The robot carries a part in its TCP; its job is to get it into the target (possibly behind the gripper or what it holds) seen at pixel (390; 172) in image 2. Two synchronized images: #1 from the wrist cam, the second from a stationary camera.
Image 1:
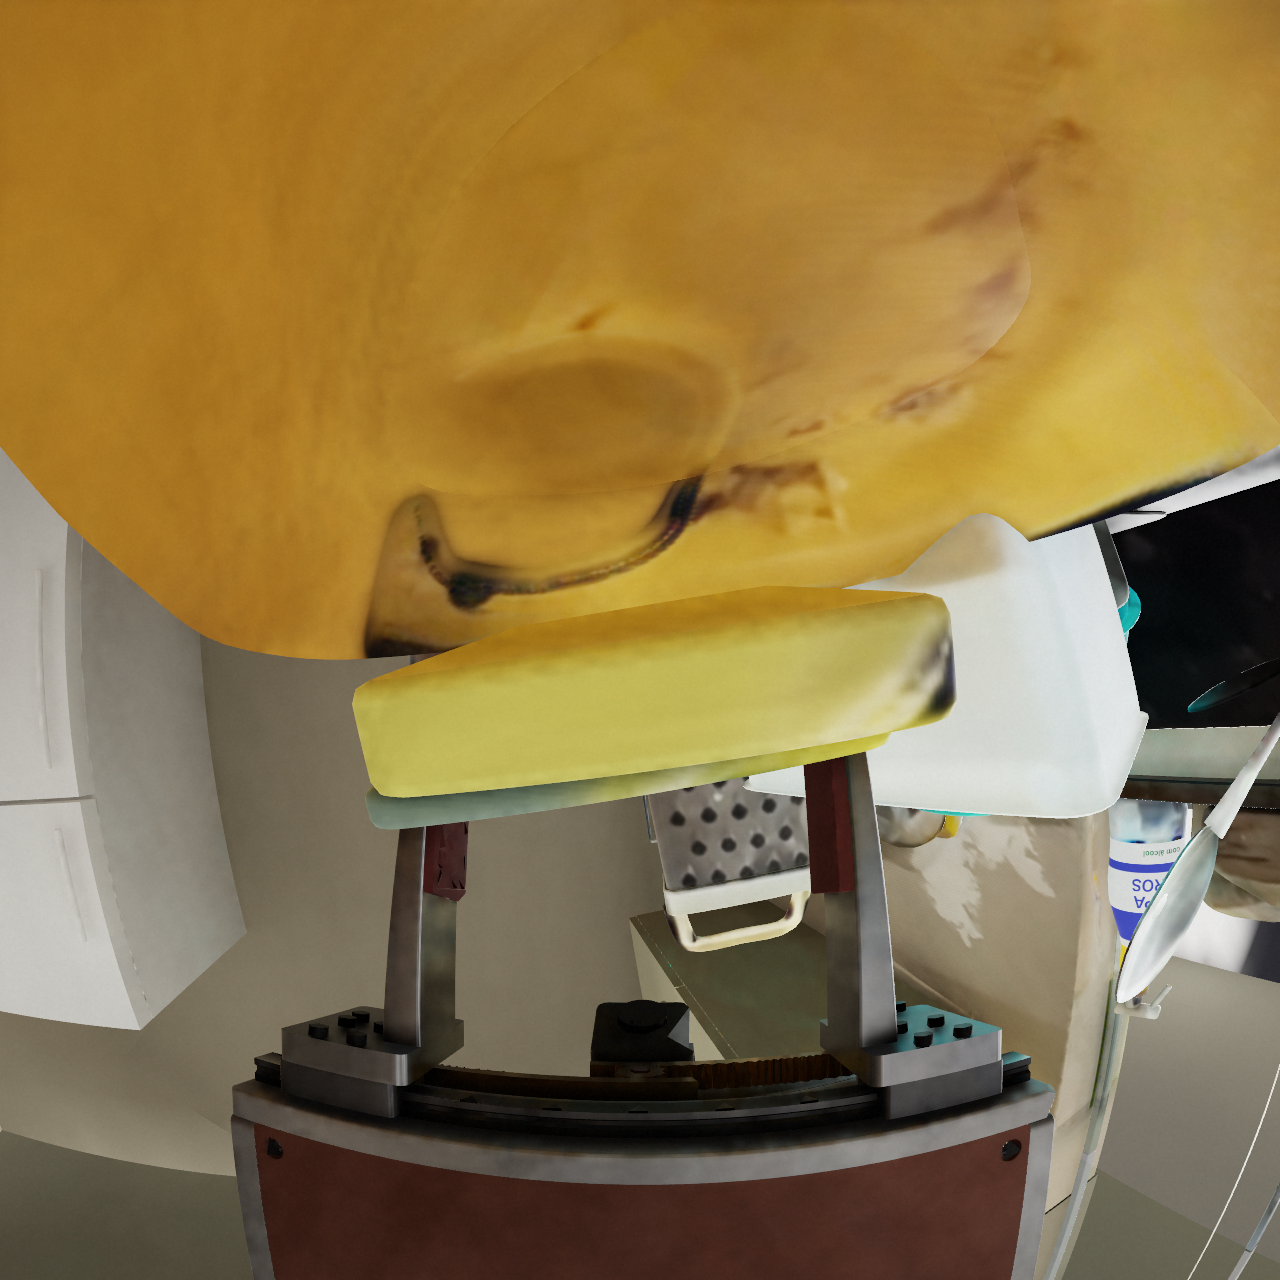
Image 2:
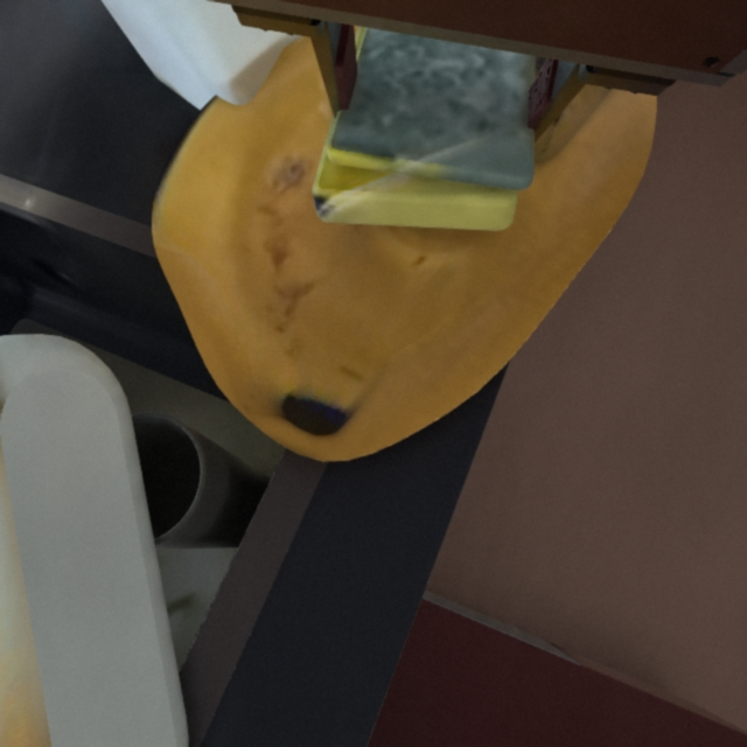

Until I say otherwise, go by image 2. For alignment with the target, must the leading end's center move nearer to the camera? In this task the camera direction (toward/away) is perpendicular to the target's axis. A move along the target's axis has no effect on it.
Yes

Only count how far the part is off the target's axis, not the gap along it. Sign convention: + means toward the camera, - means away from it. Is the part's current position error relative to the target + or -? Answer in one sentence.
The error is -.

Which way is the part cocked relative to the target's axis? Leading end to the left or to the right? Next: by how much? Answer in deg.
1 degree left

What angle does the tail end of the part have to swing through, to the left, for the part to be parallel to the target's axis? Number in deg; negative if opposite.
+1

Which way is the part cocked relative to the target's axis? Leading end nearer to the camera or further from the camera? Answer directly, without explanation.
Nearer

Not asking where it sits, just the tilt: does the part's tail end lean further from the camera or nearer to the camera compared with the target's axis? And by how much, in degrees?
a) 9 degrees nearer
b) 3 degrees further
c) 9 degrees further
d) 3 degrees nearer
c

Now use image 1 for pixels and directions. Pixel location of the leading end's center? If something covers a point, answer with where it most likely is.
(642, 614)

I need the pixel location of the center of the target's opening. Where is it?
(716, 541)

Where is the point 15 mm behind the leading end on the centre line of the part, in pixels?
(653, 683)

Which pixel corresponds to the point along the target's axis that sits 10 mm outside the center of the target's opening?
(724, 592)

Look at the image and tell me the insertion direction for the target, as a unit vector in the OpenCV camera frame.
[-0.15, -0.99, 0.08]

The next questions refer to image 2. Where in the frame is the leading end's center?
(427, 132)

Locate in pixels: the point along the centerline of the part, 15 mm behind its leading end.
(428, 103)

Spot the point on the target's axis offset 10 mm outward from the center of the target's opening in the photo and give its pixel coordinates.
(388, 157)

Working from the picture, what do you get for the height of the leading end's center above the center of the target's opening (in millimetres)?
10.1

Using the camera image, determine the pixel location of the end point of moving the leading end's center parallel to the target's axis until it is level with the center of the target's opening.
(427, 148)

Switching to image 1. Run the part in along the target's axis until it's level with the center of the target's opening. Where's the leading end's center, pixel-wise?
(635, 568)
